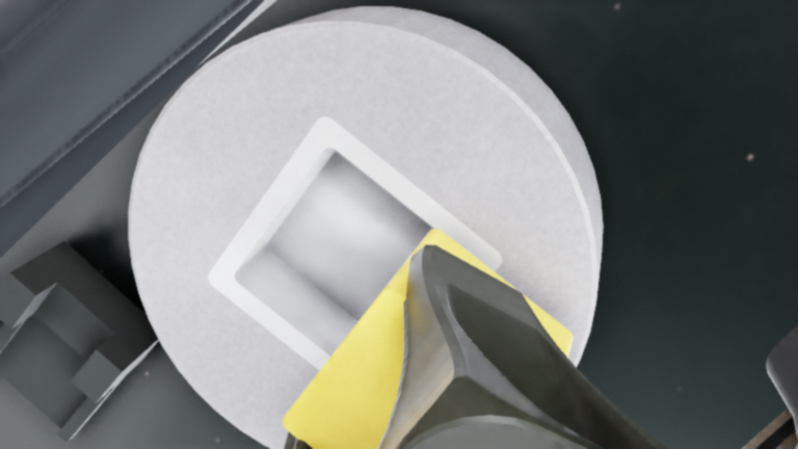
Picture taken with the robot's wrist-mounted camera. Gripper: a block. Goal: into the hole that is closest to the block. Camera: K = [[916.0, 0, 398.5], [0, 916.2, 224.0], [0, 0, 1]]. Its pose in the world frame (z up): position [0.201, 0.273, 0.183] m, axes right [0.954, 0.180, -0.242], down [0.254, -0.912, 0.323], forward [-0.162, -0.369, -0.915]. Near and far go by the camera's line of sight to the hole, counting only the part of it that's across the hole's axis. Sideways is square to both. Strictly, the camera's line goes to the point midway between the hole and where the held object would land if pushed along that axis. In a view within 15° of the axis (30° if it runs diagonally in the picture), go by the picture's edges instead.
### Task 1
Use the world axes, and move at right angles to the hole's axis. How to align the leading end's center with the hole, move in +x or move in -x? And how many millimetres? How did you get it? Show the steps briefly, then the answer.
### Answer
Move right ≈ -25.3 mm, along [0.96, -0.29, 0.00]
Move away from the camera ≈ -0.6 mm, along [-0.29, -0.96, 0.00]
x: -25.3 × 0.96 + -0.6 × -0.29 = -24.1 mm
Answer: -x, 24.1 mm

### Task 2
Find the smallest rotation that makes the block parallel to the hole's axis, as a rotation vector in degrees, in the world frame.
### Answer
[0, 3, 0]

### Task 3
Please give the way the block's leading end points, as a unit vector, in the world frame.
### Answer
[0.04, 0.00, -1.00]

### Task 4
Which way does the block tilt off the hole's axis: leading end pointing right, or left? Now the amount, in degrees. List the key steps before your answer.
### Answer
Leading end at [452, 342]
10 mm back along its center line: [440, 364]
If it were straight, that would be at [442, 365]
The difference has a component of 2.2 px left
At about 5.33 px/mm, that's 2.2 / 5.33 = 0.4 mm
Its rear end leans asin(0.4 / 10) = 2° that way, so its leading end points right
Answer: right, 2 degrees

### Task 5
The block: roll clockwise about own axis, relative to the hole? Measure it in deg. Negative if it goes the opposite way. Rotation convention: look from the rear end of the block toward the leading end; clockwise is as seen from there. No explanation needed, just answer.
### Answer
-1

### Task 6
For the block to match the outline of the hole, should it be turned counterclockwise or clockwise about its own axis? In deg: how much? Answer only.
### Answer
clockwise, 1 degree

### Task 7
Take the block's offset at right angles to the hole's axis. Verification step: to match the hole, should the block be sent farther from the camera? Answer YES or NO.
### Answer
NO

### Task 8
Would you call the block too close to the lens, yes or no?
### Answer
No
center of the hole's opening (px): [348, 269]
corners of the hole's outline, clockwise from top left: [328, 144], [474, 260], [366, 384], [231, 277]
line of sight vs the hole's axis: 28 degrees
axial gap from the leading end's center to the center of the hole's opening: 2.4 mm
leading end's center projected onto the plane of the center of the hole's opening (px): [454, 336]
